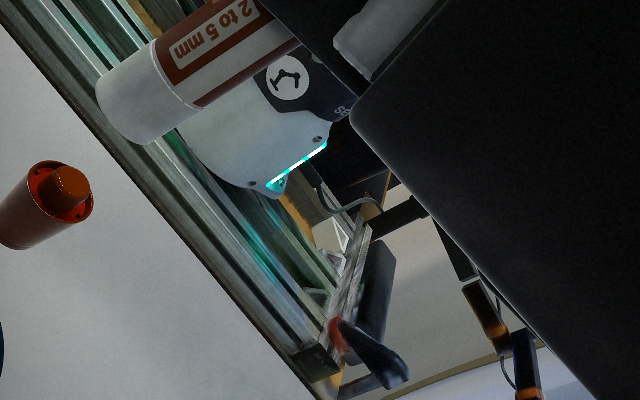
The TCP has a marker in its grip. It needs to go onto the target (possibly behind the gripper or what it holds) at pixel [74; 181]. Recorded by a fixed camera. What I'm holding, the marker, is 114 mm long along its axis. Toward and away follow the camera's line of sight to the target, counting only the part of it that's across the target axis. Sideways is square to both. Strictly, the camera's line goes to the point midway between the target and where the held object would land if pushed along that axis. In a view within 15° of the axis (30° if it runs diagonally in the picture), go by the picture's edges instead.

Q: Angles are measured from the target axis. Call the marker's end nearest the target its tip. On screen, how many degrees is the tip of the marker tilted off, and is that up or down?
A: 4.0°, up

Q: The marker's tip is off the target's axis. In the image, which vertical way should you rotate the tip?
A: Down

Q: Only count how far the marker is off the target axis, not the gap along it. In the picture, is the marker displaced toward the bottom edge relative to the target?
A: No

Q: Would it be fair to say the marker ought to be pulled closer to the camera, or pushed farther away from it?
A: pushed

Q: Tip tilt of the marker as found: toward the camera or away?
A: As found, the tip is tilted 6.0° toward the camera.

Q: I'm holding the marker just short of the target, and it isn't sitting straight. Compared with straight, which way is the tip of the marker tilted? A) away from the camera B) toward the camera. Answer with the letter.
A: B
